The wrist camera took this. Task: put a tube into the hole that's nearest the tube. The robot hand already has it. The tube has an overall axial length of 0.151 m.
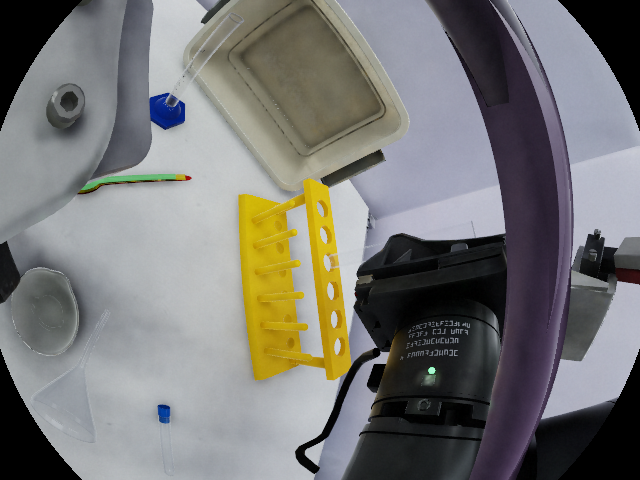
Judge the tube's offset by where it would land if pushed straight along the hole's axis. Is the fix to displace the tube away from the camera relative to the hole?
Yes
